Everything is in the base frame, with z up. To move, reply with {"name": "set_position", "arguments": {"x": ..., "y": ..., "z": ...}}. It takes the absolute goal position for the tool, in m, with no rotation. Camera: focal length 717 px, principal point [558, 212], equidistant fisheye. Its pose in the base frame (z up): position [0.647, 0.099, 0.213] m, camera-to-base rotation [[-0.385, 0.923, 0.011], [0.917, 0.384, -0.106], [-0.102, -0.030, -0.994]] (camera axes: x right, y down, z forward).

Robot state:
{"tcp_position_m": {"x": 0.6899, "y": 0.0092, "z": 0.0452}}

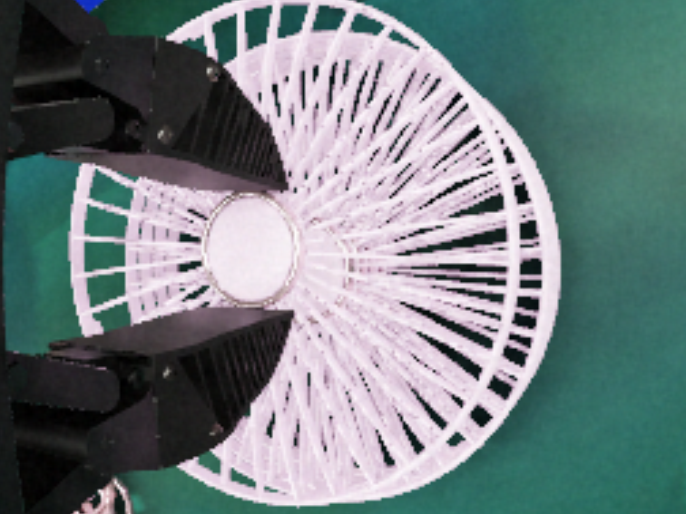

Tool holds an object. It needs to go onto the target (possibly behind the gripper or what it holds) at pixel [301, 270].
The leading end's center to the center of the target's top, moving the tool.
{"name": "set_position", "arguments": {"x": 0.6934, "y": 0.0165, "z": 0.0360}}
